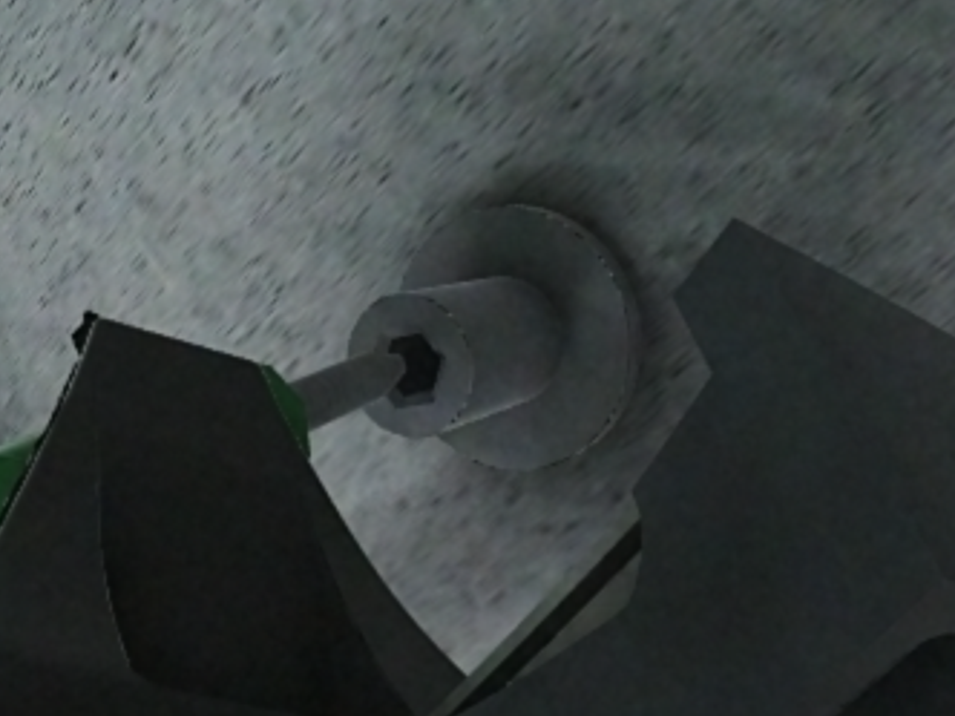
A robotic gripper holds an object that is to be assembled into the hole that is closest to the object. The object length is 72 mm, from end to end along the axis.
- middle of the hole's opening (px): (407, 366)
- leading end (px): (398, 364)
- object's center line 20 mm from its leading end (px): (316, 400)
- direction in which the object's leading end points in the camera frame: [0.68, -0.26, 0.69]
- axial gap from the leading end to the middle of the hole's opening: 5.5 mm
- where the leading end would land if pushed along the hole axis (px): (416, 359)
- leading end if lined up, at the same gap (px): (388, 371)

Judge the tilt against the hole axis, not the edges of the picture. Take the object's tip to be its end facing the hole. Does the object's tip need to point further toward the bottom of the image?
Yes

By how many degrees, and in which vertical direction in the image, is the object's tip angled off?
5.2° up

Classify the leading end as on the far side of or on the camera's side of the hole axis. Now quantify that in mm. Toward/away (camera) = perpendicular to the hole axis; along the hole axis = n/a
camera's side, 1.9 mm

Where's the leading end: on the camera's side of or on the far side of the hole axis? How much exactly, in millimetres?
camera's side, 1.9 mm

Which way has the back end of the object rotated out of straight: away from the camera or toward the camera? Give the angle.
Away from the camera, 4.1°

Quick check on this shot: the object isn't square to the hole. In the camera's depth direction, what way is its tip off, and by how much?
Toward the camera, 4.1°
